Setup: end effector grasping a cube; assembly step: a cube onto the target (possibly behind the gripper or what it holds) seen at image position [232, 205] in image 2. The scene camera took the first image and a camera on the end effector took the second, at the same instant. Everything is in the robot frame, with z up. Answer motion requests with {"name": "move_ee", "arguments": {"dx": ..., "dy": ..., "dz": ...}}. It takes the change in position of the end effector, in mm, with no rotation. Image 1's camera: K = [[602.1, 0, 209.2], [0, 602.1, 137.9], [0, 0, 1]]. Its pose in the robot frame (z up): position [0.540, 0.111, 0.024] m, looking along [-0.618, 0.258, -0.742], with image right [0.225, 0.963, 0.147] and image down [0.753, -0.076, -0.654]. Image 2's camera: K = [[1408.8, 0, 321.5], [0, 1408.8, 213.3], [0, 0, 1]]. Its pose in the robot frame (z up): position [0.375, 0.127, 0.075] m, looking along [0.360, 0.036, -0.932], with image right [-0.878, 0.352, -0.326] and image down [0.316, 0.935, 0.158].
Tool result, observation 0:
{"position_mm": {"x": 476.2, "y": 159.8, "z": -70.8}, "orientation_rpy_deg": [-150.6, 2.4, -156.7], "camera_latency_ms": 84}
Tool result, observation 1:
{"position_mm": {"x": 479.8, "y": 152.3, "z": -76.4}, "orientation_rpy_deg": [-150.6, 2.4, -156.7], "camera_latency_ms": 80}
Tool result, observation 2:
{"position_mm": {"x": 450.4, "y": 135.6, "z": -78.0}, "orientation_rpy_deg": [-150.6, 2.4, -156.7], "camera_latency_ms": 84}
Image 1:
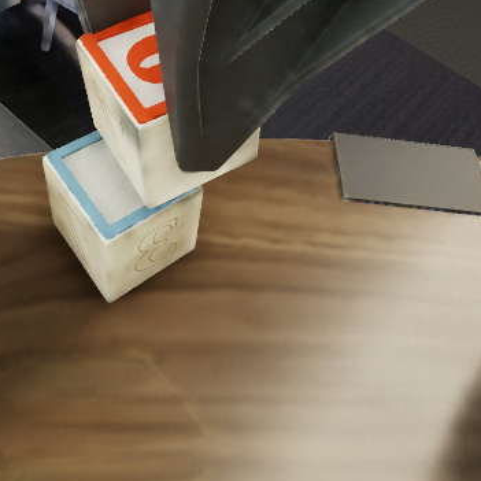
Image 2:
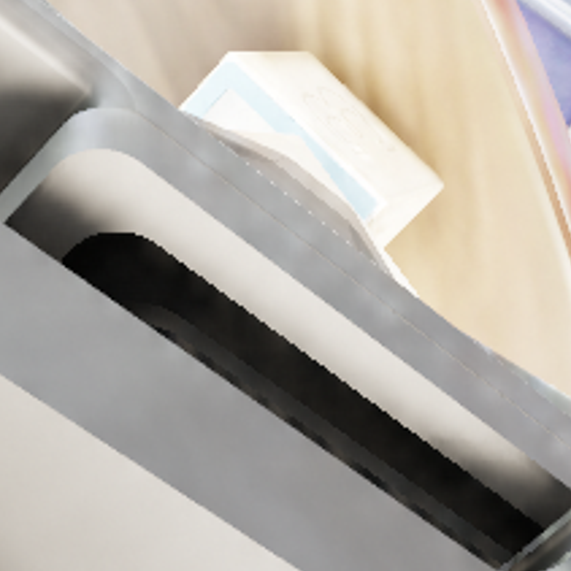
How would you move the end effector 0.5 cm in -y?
{"name": "move_ee", "arguments": {"dx": 0.0, "dy": -5.0, "dz": 0.0}}
